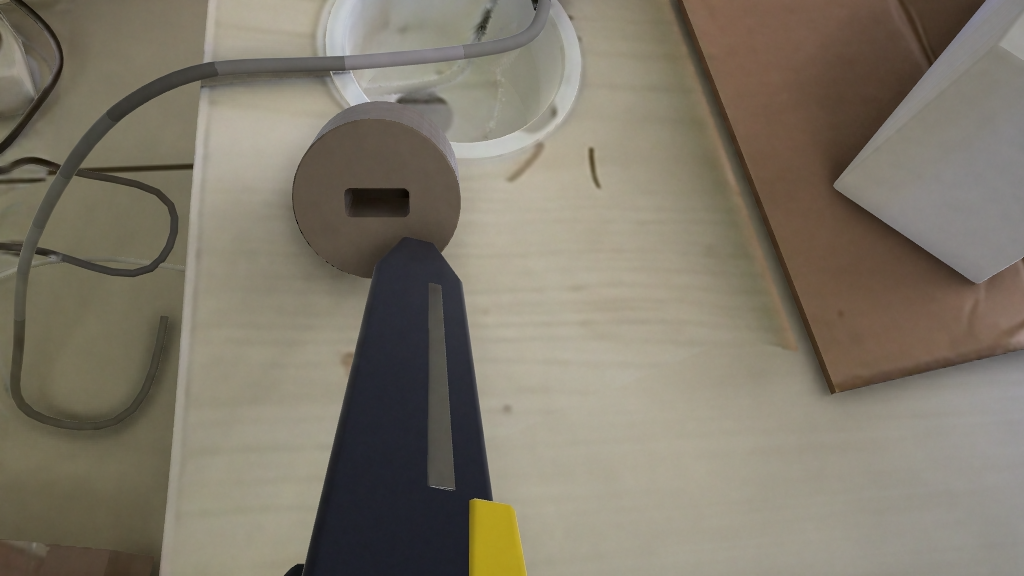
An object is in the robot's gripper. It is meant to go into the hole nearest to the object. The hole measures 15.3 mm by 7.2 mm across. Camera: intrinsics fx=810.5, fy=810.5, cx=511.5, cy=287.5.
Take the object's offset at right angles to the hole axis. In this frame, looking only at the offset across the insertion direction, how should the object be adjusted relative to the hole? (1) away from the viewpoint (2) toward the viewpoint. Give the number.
2
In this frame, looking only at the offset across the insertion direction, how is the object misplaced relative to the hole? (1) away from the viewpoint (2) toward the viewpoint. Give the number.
1
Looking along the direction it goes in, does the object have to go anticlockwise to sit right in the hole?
Yes
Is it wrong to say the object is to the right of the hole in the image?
No
